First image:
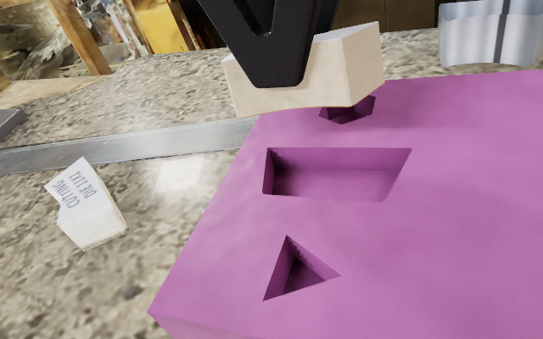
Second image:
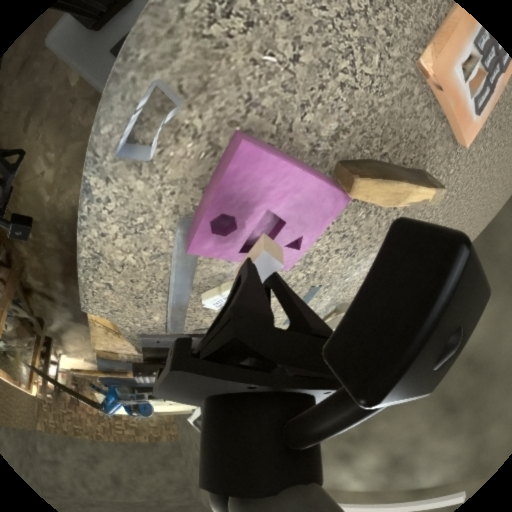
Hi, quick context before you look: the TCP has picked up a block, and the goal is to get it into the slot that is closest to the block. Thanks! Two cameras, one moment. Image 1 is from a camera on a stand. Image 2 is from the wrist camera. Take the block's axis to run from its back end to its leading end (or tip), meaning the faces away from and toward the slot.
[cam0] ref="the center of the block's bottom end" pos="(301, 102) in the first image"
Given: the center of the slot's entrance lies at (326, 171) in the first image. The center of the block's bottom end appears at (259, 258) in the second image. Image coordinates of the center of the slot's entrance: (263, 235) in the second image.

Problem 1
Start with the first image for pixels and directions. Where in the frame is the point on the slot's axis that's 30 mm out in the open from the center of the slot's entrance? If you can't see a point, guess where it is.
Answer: (309, 93)
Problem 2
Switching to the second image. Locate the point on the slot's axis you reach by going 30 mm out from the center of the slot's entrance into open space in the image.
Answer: (273, 261)
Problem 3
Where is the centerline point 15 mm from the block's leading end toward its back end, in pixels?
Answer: (259, 272)
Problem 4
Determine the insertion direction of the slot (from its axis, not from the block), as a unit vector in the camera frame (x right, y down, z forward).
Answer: [-0.24, -0.74, 0.63]
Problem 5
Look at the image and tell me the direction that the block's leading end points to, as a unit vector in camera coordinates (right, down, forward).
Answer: [0.02, -0.71, 0.70]
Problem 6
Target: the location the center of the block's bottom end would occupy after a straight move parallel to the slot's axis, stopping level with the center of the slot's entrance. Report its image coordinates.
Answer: (252, 238)
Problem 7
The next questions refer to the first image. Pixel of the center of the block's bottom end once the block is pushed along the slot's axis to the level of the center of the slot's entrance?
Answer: (314, 155)
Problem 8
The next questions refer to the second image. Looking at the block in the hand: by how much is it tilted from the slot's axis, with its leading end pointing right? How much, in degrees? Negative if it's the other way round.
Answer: +14
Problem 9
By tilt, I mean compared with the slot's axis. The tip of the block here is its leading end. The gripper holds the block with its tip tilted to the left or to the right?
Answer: The tip is tilted to the right.
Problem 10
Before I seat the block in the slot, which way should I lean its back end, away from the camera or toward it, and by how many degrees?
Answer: Away from the camera, by 8 degrees.
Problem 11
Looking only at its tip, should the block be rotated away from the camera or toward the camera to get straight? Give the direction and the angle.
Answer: Toward the camera, 8°
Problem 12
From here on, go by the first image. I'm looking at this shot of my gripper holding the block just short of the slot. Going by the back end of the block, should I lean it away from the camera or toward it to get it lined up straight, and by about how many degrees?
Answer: Toward the camera, 16°
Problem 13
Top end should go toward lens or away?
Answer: toward
